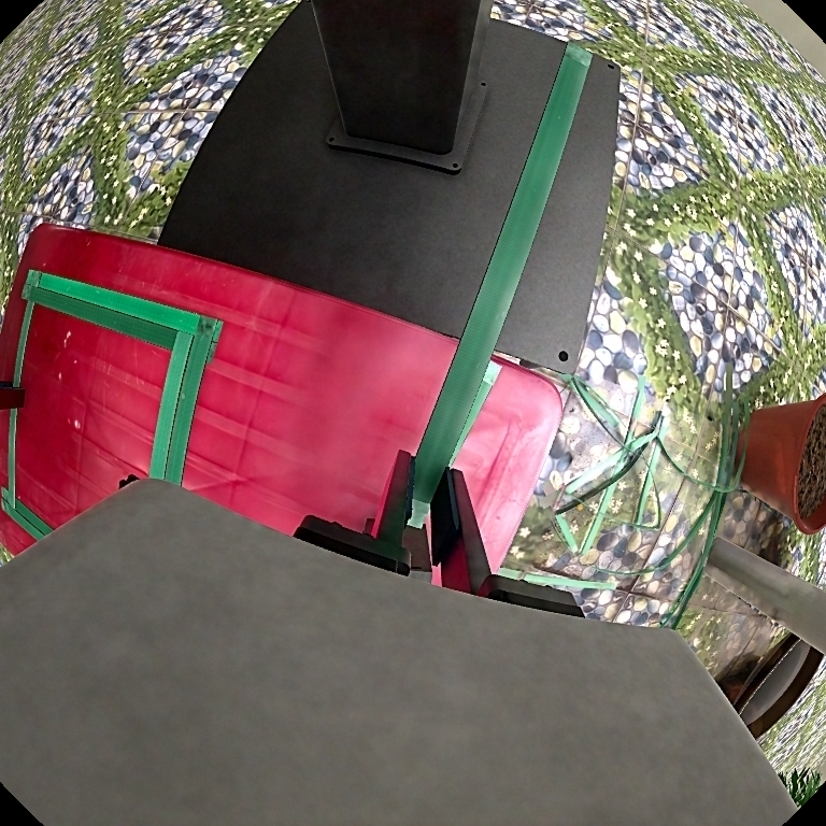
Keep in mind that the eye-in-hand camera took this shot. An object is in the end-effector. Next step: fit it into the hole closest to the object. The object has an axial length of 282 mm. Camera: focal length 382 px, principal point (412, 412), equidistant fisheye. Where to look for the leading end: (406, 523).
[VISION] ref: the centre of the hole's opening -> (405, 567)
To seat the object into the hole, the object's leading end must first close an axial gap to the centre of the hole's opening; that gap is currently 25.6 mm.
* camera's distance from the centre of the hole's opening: 20.2 cm
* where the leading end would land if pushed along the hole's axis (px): (401, 569)
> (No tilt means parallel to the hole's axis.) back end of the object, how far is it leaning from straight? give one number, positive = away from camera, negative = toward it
-7°
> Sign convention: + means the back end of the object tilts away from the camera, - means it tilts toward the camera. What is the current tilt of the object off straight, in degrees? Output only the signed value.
-7
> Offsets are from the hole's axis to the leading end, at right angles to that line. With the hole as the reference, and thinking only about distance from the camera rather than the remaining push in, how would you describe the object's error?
Closer to the camera than the target
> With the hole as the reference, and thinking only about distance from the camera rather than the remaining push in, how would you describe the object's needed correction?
Further from the camera
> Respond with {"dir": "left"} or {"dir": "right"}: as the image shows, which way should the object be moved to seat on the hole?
{"dir": "right"}
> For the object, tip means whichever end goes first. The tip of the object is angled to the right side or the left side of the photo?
It is angled to the left side.
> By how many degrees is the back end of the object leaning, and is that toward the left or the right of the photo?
15°, toward the right.
